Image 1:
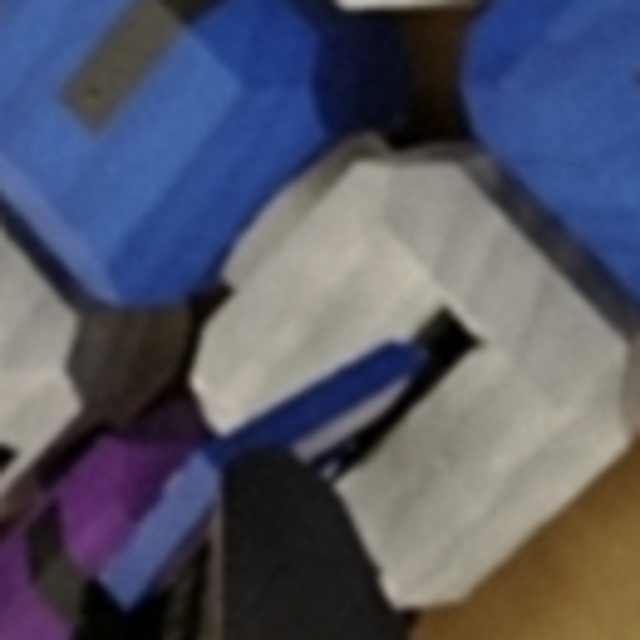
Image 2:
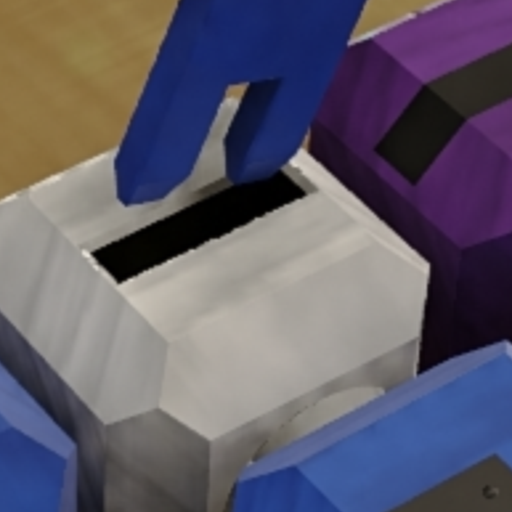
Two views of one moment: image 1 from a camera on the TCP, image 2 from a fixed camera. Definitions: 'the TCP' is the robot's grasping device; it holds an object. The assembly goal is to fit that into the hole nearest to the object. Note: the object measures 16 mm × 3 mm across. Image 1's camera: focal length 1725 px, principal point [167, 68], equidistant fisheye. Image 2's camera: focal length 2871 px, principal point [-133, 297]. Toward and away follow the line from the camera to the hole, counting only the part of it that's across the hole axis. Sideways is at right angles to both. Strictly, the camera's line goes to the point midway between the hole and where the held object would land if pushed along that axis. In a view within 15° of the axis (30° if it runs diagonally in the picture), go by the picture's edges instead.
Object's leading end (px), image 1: [374, 405]
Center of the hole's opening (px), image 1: [383, 400]
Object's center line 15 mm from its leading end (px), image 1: [235, 489]
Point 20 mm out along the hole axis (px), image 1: [270, 469]
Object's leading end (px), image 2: [193, 189]
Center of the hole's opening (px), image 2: [199, 218]
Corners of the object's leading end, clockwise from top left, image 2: [106, 196], [260, 165], [277, 182], [123, 214]
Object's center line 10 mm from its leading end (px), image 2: [241, 78]
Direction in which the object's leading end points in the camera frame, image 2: [-0.27, 0.75, 0.60]
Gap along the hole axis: 3.2 mm
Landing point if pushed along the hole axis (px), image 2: [192, 221]
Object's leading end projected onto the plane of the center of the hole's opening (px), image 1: [389, 395]

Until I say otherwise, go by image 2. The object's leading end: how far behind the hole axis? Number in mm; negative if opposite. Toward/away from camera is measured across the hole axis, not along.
-0.4

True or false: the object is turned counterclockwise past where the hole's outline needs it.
True

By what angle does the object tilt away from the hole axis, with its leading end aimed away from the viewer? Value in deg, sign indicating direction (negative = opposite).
-9

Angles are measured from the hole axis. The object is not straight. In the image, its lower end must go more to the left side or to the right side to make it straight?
right

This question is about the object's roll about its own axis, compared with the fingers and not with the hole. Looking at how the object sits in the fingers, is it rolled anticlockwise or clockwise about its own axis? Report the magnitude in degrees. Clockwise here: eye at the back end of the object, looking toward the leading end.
1 degree anticlockwise

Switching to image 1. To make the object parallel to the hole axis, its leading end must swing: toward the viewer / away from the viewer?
Away

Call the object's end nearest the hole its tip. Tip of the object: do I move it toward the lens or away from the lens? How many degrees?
Away from the lens, 20°

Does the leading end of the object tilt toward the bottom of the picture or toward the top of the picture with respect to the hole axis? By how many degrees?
0 degrees
